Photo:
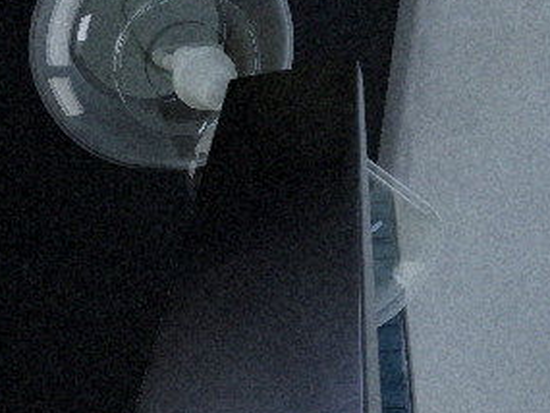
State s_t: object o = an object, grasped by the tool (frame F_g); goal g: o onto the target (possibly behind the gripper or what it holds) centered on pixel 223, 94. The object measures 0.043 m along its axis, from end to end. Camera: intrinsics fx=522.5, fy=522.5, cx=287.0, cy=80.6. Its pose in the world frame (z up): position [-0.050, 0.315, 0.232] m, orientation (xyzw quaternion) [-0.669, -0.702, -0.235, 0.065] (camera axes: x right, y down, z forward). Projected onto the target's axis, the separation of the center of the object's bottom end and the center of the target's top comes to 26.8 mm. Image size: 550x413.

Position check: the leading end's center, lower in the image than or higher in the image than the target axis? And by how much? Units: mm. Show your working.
Leading end at [258, 148], target at [223, 94]
Gap along the axis ≈ 26.8 mm
Pushed straight on, it lands at [221, 111]
Its miss has a component of 17.0 px toward the bottom of the picture
Scale that way ≈ 3.71 px/mm
Offset = 17.0 / 3.71 = 4.6 mm
Answer: lower, 4.6 mm
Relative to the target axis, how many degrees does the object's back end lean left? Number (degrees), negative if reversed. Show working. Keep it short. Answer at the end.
Leading end at [258, 148]
30 mm back along its center line: [352, 235]
If it were straight, that would be at [325, 215]
The difference has a component of 32.4 px right
At about 5.4 px/mm, that's 32.4 / 5.4 = 6.0 mm
Its back end leans asin(6.0 / 30) = 12° that way, so its leading end points left
Answer: -12
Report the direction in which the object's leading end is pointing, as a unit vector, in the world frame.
[-0.18, -0.22, -0.96]
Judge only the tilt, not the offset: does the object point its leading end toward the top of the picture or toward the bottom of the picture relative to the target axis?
up
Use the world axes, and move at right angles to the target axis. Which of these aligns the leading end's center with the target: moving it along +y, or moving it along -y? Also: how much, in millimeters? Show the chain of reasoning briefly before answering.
Move right ≈ 0.7 mm, along [-0.10, 0.99, 0.00]
Move toward the bottom of the picture ≈ -4.6 mm, along [0.99, 0.10, 0.00]
y: 0.7 × 0.99 + -4.6 × 0.1 = 0.2 mm
Answer: +y, 0.2 mm
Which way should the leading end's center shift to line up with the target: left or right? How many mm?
right, 0.7 mm
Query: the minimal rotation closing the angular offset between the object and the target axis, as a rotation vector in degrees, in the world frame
[13, -10, 0]
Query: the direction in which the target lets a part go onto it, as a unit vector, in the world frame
[0.00, 0.00, -1.00]
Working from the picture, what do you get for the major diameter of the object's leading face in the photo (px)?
165 px
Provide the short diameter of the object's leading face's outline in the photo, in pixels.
113 px
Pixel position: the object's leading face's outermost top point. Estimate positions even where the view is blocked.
[267, 74]
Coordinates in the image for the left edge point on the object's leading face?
[183, 172]
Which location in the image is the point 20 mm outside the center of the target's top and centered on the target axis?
[250, 118]
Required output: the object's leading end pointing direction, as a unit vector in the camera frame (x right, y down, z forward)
[-0.57, -0.40, 0.71]
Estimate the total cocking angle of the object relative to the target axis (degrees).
16°
